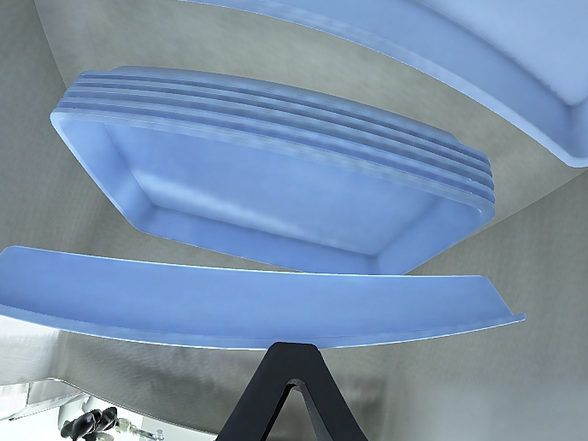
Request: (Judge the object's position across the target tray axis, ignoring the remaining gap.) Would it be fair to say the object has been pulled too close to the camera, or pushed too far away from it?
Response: pulled

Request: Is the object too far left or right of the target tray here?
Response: right

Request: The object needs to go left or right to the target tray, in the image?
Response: Left

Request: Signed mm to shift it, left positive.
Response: 12.8 mm

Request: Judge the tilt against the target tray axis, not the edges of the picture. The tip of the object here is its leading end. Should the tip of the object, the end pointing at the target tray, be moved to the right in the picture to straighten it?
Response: Yes
